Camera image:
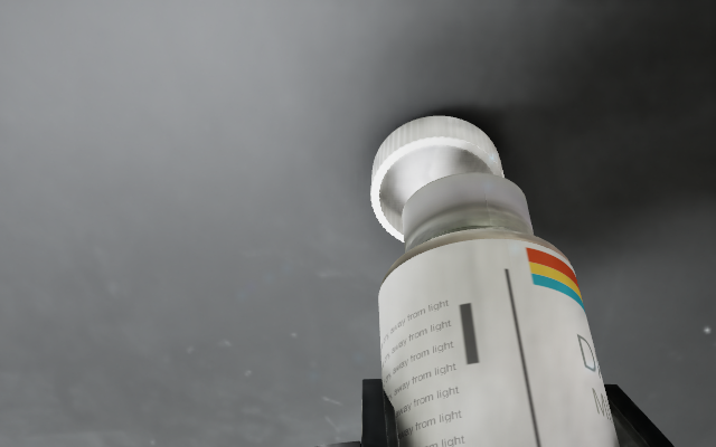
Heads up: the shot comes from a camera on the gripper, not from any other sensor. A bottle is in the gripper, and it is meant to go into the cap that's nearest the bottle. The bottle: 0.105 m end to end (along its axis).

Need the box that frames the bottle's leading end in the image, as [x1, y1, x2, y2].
[402, 172, 526, 248]

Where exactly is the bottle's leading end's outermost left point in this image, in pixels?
[402, 220]

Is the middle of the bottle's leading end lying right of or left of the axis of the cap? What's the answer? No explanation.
right

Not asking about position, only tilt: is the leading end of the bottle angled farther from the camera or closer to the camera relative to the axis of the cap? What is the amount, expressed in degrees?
closer, 18°

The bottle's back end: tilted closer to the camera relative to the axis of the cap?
no

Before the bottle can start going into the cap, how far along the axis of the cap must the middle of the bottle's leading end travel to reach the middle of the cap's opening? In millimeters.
10.3 mm

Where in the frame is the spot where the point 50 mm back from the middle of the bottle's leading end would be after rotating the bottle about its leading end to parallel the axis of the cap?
[480, 341]

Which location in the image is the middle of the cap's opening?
[437, 196]

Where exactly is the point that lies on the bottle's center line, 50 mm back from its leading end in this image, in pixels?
[488, 379]

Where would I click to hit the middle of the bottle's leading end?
[463, 213]

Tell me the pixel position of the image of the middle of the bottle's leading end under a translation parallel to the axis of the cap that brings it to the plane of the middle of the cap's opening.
[461, 193]

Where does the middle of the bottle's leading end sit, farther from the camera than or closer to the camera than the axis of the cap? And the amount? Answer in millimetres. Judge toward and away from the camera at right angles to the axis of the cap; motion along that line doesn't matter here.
closer, 0.3 mm

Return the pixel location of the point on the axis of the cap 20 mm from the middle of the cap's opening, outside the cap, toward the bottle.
[440, 237]

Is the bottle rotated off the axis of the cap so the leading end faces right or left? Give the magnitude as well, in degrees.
left, 1°

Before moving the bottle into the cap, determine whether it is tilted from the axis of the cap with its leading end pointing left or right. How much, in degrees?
left, 1°
